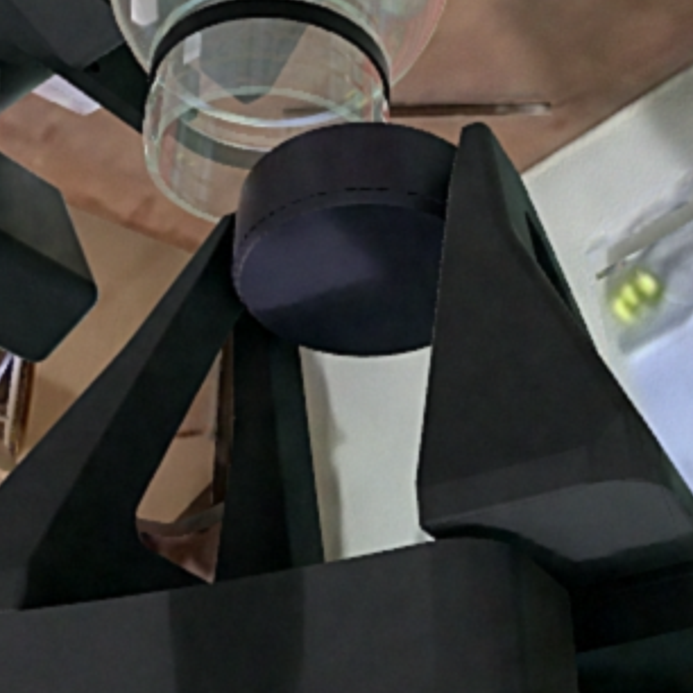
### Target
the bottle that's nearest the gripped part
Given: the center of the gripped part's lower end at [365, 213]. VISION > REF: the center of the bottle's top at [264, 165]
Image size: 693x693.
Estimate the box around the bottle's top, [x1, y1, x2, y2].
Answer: [145, 87, 383, 231]

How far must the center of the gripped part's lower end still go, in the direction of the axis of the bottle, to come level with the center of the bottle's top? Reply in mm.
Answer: 6.2 mm

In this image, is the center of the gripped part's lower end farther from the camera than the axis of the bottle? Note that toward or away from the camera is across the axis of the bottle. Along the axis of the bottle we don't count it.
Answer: Yes

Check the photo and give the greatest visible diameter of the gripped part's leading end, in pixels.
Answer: 257

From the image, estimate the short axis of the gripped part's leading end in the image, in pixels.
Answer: 169

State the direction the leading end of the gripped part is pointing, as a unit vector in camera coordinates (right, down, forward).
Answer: [-0.02, -0.73, 0.68]

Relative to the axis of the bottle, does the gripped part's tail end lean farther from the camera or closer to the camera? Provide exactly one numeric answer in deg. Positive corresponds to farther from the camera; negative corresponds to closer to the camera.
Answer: -7

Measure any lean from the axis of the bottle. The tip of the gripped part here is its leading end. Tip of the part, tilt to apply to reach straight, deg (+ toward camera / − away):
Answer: 7°

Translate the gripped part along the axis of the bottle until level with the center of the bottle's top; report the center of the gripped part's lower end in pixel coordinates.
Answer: [365, 180]

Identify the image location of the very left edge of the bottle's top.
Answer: [144, 162]

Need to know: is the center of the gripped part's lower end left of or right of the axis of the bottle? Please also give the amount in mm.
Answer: 15.5 mm right

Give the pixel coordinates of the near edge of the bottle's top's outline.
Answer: [261, 86]

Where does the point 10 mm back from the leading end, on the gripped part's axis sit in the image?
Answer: [366, 265]
